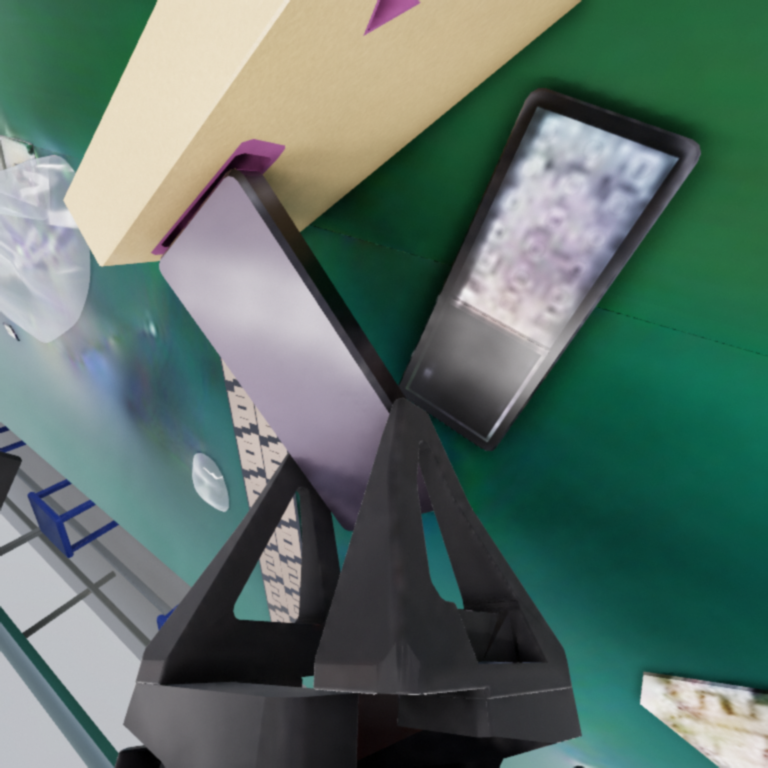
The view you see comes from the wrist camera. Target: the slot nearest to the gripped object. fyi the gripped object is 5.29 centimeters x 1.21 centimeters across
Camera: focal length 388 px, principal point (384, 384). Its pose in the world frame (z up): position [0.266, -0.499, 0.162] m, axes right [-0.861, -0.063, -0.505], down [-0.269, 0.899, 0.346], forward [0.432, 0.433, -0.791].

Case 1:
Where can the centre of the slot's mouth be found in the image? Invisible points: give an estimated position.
(211, 206)
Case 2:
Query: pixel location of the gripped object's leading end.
(200, 217)
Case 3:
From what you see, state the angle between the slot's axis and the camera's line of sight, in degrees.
66°
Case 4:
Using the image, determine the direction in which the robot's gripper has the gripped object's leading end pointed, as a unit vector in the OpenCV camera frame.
[-0.54, -0.83, -0.15]
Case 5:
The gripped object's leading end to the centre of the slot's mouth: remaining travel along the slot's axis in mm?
3.6 mm
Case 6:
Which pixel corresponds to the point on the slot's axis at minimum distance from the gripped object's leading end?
(217, 216)
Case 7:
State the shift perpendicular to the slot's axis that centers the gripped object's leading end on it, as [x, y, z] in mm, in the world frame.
[-0.8, -0.5, -5.9]
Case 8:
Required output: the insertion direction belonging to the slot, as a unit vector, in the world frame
[0.56, -0.83, 0.00]
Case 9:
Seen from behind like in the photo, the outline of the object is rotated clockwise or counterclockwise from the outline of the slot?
clockwise
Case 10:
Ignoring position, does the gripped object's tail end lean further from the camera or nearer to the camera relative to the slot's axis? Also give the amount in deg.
further, 1°
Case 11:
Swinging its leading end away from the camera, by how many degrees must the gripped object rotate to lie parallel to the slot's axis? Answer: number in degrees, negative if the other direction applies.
1
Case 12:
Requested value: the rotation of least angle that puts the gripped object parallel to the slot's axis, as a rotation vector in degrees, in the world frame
[5, 3, -4]
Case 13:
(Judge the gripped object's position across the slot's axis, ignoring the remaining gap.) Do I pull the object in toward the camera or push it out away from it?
Push it out away from the camera, 3.2 mm.
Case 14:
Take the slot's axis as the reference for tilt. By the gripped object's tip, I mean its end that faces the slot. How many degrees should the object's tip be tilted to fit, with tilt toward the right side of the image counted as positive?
7°
